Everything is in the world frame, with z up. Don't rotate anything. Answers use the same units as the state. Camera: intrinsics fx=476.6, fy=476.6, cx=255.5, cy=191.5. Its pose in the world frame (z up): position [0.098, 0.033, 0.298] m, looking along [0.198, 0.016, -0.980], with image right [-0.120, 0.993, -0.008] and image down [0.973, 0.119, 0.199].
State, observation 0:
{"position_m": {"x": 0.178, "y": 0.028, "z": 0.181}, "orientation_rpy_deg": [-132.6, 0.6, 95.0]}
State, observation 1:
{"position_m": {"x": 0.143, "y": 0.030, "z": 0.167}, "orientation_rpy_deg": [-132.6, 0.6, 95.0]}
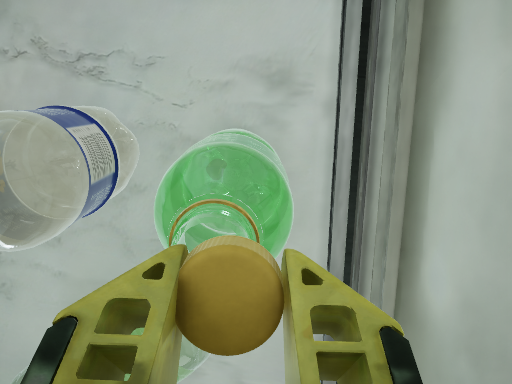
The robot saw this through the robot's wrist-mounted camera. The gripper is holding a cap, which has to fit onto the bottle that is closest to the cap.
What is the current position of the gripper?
{"x": 0.143, "y": 0.030, "z": 0.167}
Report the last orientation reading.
[-132.6, 0.6, 95.0]
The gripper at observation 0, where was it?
{"x": 0.178, "y": 0.028, "z": 0.181}
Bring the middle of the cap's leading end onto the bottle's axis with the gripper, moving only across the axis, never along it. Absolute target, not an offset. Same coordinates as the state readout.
{"x": 0.139, "y": 0.023, "z": 0.167}
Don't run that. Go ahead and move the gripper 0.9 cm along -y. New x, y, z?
{"x": 0.143, "y": 0.021, "z": 0.167}
